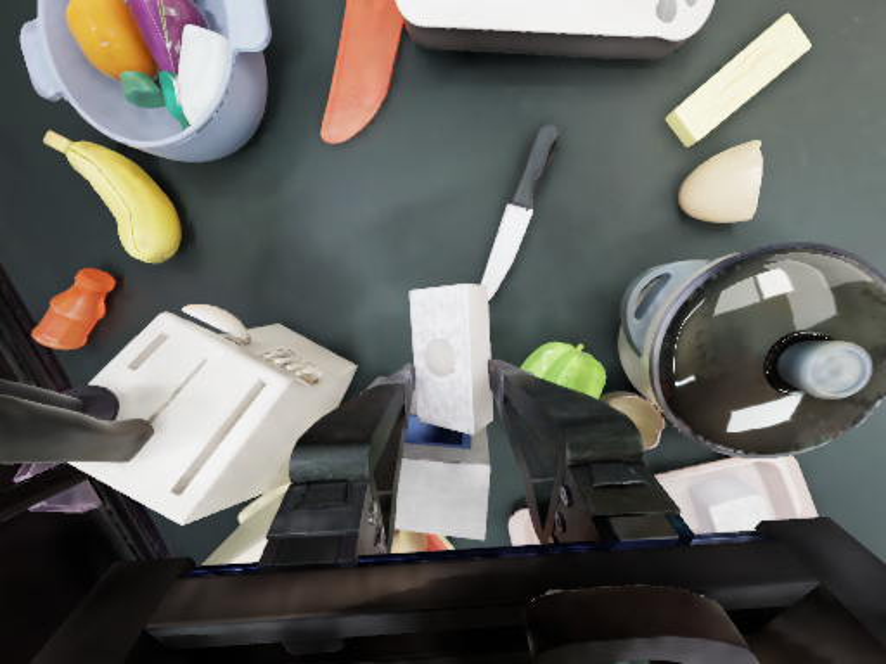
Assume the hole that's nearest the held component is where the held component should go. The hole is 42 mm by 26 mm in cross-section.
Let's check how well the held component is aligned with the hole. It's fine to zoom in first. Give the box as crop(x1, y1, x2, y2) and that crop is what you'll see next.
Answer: crop(320, 250, 570, 500)
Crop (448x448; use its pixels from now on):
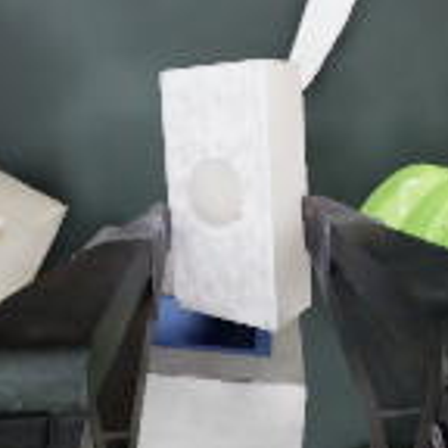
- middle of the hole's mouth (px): [187, 319]
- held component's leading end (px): [242, 306]
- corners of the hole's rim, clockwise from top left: [132, 294], [257, 305], [254, 350], [107, 336]
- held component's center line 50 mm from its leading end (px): [233, 140]
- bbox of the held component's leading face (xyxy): [175, 285, 312, 333]
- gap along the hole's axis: 6.1 mm
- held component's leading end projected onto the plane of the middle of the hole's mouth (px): [241, 325]
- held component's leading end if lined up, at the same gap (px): [188, 301]

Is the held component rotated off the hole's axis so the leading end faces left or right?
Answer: right

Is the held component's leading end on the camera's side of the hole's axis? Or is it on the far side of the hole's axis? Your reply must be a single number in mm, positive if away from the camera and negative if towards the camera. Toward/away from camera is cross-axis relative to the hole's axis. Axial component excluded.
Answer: -1.9

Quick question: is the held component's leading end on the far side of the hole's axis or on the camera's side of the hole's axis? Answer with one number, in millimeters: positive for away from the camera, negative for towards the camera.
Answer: -1.9

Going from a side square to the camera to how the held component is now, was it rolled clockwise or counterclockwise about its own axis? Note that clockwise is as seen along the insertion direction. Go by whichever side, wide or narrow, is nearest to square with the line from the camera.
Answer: clockwise

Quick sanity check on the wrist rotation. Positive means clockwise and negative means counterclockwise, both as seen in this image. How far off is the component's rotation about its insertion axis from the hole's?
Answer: 31.0°

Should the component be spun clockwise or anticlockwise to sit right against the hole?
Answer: anticlockwise

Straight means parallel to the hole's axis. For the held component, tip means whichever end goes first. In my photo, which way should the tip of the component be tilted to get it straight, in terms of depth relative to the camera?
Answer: Away from the camera

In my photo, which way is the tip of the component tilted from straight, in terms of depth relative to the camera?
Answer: Toward the camera
